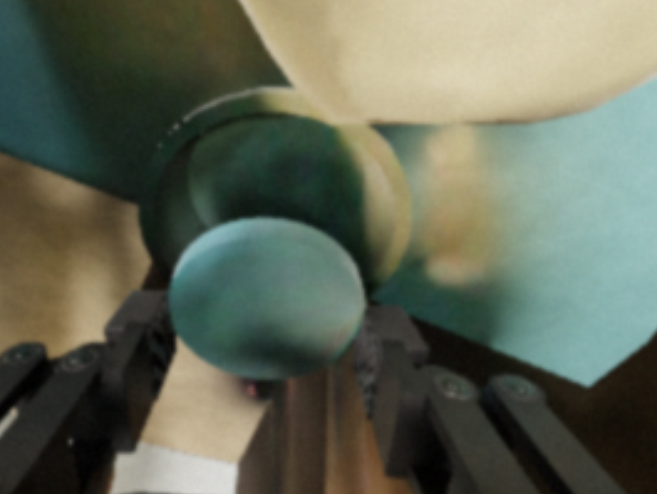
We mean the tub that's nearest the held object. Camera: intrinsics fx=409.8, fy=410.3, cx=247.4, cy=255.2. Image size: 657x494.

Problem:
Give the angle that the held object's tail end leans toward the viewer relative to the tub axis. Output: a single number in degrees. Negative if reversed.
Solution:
-2
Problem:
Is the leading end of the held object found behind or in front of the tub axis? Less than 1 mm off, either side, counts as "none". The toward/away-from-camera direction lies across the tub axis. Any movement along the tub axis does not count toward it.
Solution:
behind
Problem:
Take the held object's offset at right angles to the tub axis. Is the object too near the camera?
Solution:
No
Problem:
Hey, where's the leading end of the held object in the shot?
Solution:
(266, 290)
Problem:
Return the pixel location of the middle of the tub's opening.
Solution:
(270, 233)
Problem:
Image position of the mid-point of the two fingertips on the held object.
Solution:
(264, 325)
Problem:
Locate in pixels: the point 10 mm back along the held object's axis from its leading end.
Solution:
(264, 321)
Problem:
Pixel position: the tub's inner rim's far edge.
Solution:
(263, 319)
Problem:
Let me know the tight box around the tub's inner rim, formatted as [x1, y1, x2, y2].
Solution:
[154, 112, 395, 319]
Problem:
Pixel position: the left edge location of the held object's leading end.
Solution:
(177, 283)
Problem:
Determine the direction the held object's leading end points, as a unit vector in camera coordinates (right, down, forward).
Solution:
[0.07, -0.62, 0.78]
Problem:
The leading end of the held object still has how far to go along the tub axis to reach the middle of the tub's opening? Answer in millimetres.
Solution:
17.3 mm
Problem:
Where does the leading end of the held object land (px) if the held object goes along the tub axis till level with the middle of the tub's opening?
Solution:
(269, 248)
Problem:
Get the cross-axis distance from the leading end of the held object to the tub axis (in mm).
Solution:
5.0
